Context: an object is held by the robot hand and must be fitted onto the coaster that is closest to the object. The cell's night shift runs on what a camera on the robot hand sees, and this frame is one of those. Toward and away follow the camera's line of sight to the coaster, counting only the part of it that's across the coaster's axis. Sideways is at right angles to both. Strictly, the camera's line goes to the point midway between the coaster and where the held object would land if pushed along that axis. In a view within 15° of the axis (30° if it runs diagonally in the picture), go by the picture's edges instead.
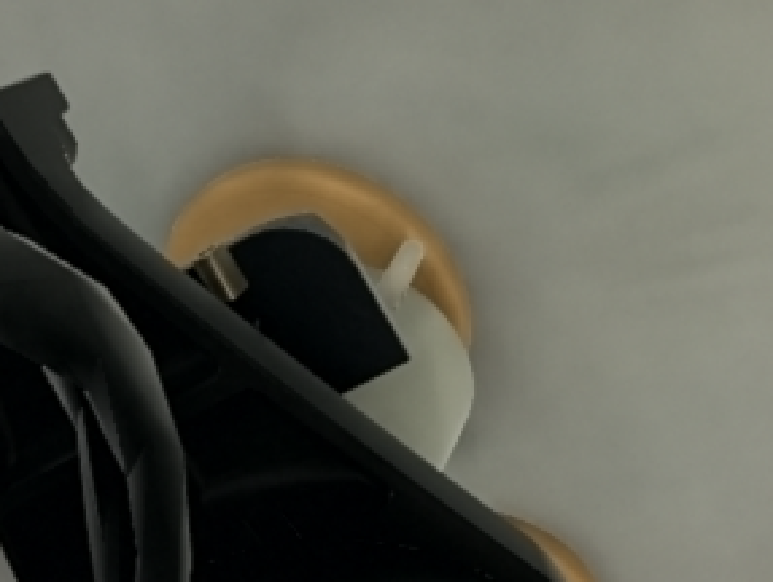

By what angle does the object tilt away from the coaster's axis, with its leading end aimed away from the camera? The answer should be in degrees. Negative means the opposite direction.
2
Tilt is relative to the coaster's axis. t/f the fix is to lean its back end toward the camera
false
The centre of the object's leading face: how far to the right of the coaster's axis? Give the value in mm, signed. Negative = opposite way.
14
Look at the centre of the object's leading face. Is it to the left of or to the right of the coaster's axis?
right
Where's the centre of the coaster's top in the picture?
(304, 321)
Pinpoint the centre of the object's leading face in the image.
(352, 366)
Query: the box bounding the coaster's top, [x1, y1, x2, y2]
[162, 172, 463, 443]
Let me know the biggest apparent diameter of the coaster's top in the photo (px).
323
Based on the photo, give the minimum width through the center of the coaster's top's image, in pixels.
242
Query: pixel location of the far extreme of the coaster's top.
(251, 414)
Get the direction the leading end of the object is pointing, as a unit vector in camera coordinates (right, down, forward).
[0.28, -0.51, 0.82]
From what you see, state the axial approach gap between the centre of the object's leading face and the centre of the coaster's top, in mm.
3
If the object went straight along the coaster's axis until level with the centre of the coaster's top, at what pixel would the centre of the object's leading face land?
(356, 359)
